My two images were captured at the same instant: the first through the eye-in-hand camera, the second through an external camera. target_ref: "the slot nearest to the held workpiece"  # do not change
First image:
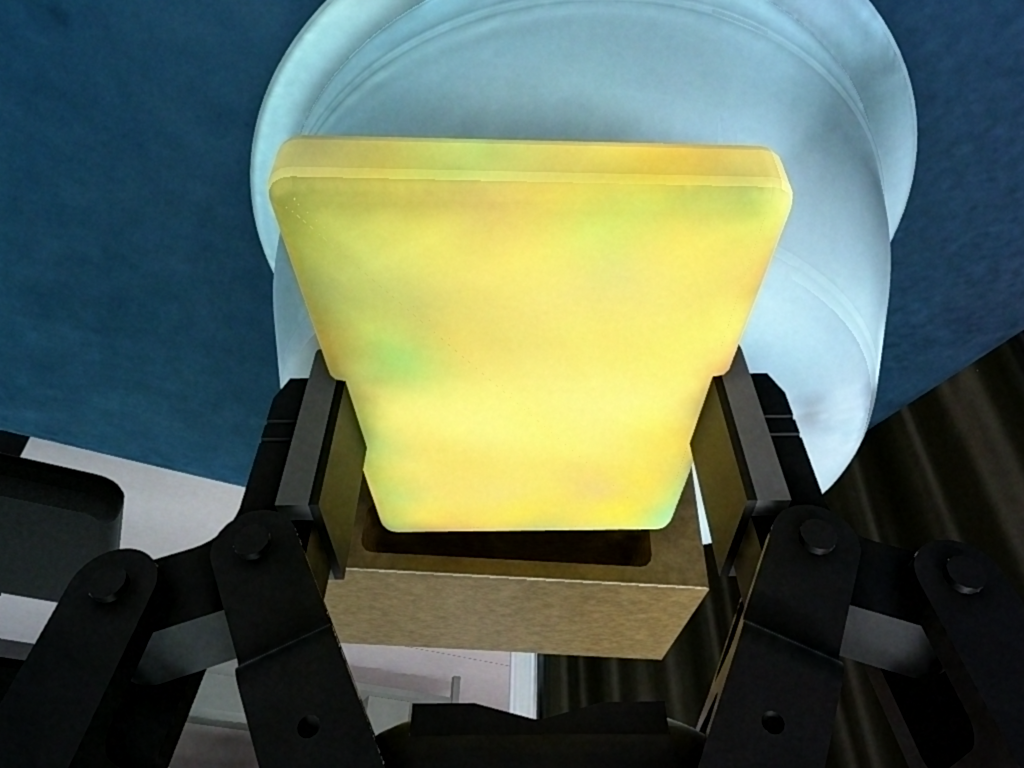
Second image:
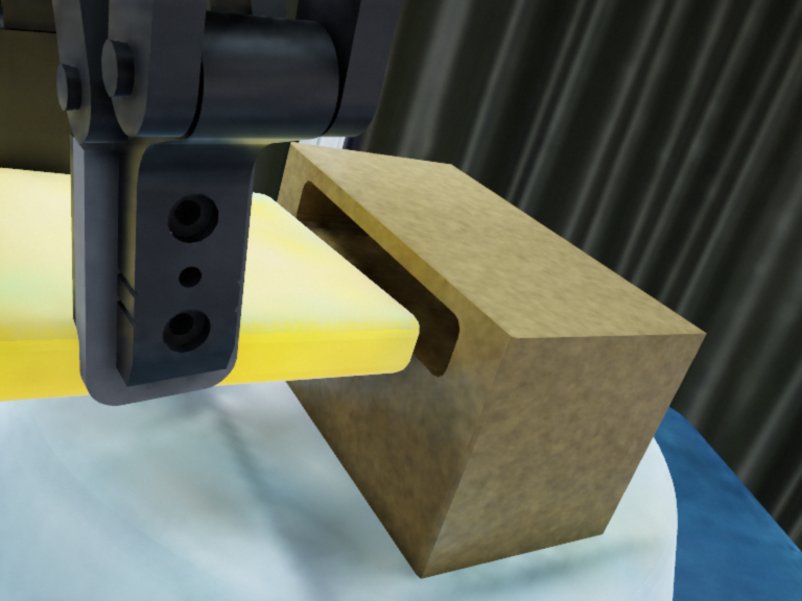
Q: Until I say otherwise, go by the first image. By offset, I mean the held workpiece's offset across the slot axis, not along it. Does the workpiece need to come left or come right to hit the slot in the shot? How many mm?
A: Left, 4 mm
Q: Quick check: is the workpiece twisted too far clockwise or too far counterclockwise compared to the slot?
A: counterclockwise
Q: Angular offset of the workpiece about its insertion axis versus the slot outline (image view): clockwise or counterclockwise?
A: counterclockwise
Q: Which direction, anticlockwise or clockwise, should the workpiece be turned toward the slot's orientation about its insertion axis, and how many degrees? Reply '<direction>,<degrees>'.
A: clockwise,2
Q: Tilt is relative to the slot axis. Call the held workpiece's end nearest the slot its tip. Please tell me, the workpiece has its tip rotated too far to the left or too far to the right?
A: Too far to the right.
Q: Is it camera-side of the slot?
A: No.
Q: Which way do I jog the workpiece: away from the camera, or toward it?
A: toward
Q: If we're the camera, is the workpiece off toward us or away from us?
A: away from us
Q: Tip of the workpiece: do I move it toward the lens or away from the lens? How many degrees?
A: Toward the lens, 2°
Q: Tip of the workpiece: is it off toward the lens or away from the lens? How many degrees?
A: Away from the lens, 2°
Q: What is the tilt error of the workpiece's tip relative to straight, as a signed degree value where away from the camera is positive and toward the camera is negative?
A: +2°
